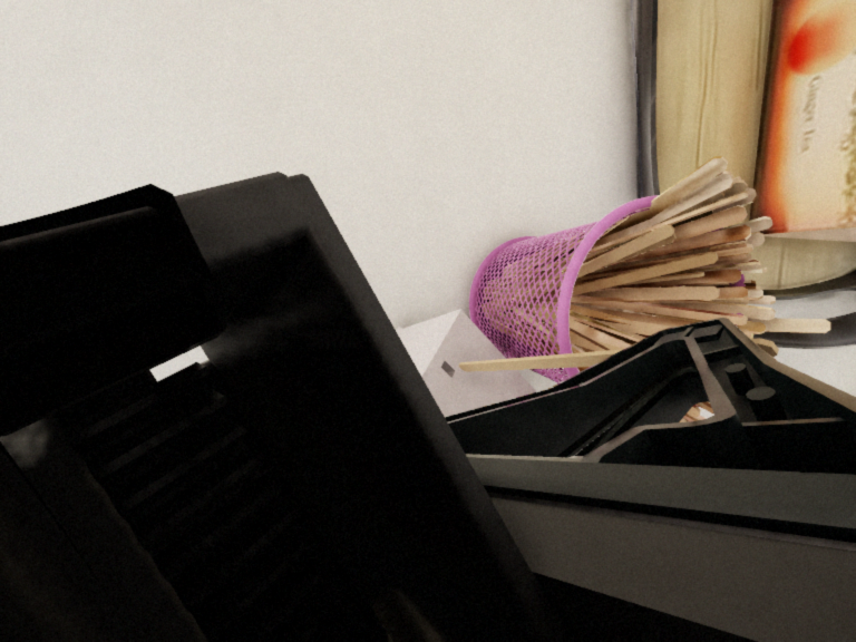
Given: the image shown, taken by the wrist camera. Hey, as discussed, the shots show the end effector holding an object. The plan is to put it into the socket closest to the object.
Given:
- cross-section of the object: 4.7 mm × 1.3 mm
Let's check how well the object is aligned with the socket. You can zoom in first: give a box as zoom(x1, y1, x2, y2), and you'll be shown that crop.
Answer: zoom(410, 300, 530, 420)
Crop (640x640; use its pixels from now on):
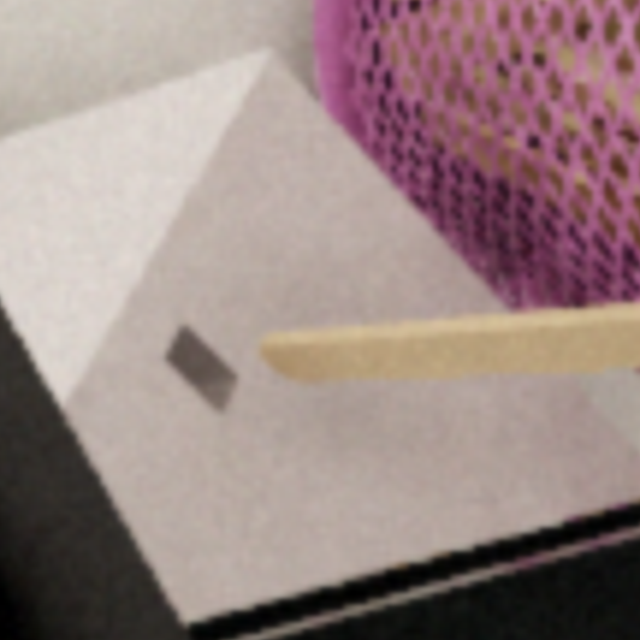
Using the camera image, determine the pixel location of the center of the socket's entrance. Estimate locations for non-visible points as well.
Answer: (202, 368)
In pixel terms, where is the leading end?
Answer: (272, 358)
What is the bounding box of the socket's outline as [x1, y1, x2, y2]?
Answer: [163, 322, 240, 415]
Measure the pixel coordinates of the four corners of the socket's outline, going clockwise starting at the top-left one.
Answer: (183, 322), (240, 378), (220, 415), (163, 358)
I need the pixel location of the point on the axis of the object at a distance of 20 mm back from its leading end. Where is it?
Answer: (422, 349)
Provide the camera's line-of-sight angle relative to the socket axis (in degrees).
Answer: 40
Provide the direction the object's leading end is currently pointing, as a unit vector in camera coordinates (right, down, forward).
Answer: [-0.46, 0.13, 0.88]
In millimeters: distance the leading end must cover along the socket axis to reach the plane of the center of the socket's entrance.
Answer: 5.6 mm
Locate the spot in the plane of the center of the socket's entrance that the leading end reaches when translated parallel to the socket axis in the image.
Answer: (226, 366)
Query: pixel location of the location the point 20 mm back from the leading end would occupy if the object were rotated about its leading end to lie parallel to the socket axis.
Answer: (458, 326)
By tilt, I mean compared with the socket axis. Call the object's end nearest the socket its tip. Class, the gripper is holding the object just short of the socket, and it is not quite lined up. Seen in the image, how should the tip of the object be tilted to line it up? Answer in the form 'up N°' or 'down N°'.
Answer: down 3°
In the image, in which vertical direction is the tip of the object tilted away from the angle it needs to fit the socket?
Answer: Up
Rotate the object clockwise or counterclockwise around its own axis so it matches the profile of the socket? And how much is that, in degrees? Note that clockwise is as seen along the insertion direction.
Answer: Unclear from this view: somewhere between 22° clockwise and 10° counterclockwise. A closer look or another angle would help.
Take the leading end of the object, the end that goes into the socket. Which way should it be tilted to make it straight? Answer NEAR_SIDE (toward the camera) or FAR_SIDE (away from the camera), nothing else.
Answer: NEAR_SIDE
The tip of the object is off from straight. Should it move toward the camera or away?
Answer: toward
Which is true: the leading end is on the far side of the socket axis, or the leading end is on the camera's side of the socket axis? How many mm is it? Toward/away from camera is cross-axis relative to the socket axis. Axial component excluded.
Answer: 2.6 mm to the far side
